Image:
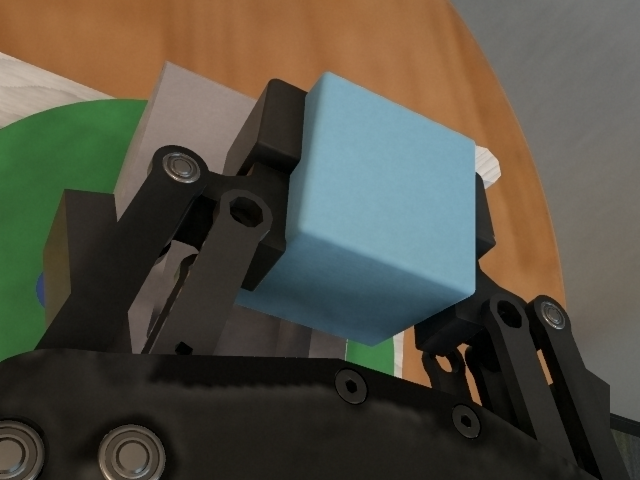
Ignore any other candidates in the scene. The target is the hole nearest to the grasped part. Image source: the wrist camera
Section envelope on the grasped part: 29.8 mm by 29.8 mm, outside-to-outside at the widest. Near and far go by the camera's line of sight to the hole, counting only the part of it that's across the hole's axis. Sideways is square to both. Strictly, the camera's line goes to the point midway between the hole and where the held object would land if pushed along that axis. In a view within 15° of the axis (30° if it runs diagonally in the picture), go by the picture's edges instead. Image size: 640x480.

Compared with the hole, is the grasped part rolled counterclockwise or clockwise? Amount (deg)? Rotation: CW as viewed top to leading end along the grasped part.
0°
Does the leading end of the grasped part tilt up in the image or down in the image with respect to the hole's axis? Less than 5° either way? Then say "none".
none
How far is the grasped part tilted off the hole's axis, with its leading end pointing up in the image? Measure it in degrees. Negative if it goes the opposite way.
1
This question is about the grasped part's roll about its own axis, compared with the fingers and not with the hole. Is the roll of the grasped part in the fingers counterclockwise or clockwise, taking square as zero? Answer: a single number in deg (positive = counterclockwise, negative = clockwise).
1
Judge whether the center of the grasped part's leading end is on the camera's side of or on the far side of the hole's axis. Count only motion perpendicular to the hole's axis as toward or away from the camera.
Far side
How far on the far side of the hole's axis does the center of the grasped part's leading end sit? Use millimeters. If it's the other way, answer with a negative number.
10
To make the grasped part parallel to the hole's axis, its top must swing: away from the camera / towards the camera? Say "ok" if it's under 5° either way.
ok
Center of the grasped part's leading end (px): (312, 253)
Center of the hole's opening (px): (243, 287)
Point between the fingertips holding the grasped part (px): (356, 172)
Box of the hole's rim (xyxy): [144, 193, 322, 384]
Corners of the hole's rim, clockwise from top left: (184, 193), (322, 244), (305, 384), (144, 339)
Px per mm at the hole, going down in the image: 5.2
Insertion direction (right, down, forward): [-0.46, 0.42, 0.78]
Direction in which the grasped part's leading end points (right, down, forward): [-0.46, 0.40, 0.79]
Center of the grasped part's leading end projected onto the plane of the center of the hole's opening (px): (288, 275)
